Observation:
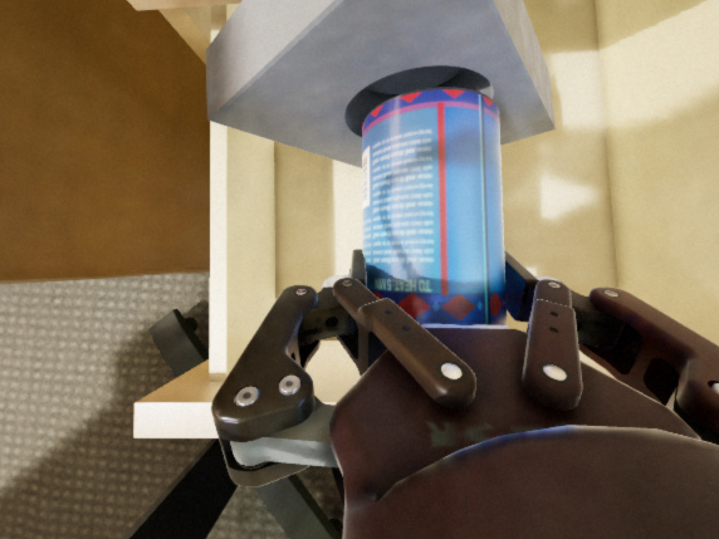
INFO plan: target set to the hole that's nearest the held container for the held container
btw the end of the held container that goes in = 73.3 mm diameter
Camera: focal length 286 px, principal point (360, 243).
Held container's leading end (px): (427, 125)
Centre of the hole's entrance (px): (415, 114)
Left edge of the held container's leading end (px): (364, 132)
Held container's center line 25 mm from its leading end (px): (427, 168)
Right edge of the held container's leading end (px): (497, 117)
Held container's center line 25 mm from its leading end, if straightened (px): (430, 169)
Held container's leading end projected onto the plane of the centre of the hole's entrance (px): (426, 121)
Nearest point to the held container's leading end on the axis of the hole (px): (415, 119)
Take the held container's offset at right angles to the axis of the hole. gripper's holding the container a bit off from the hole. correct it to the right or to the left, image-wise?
to the left
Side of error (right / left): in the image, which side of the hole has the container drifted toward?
Right
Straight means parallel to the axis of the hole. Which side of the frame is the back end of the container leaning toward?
Left
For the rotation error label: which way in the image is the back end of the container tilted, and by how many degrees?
Left, 3°
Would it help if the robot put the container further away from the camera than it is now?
No
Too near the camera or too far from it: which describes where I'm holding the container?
Too far from it.
